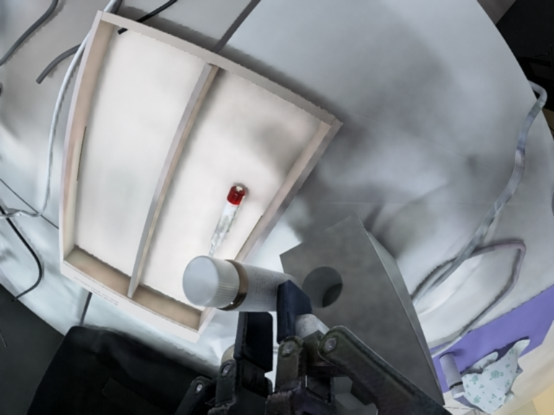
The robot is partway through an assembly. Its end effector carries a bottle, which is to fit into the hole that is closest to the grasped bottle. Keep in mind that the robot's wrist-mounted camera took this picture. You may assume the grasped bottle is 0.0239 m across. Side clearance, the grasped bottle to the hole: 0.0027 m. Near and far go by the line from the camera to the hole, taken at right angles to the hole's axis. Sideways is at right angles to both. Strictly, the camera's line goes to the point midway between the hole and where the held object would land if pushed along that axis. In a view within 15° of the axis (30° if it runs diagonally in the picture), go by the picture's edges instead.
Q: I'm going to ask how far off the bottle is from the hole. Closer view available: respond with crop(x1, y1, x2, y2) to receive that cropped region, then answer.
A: crop(150, 170, 380, 400)
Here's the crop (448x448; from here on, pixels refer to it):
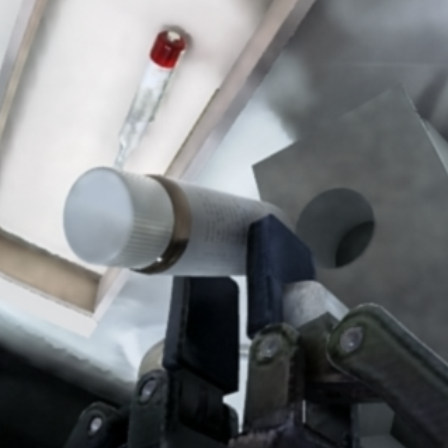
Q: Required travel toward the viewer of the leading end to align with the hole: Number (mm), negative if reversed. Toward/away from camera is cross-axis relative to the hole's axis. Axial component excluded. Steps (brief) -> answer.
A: Leading end at (262, 239), hole at (333, 227)
Gap along the axis ≈ 17.0 mm
Pushed straight in, it lands at (286, 253)
Its miss has a component of 23.4 px away from the viewer
Scale that way ≈ 2.47 px/mm
Offset = 23.4 / 2.47 = 9.5 mm
Answer: 9.5
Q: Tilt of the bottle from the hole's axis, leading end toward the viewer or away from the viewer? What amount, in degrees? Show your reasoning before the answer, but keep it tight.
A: Leading end at (262, 239)
50 mm back along its center line: (170, 227)
If it were straight, that would be at (166, 178)
The difference has a component of 27.3 px toward the viewer
At about 2.82 px/mm, that's 27.3 / 2.82 = 9.7 mm
Its rear end leans asin(9.7 / 50) = 11° that way, so its leading end points away from the viewer
Answer: 11° away
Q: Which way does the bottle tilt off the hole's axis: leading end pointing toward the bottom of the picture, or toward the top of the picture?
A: Up
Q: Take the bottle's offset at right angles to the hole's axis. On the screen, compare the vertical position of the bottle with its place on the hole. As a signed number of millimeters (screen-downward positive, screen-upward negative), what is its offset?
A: +16.5 mm
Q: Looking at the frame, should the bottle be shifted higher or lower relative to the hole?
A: Higher
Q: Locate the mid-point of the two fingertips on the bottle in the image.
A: (242, 254)
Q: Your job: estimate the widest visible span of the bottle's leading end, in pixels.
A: 71
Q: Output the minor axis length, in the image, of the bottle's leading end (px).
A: 64
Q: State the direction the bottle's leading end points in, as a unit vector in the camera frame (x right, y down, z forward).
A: [0.48, 0.31, 0.82]
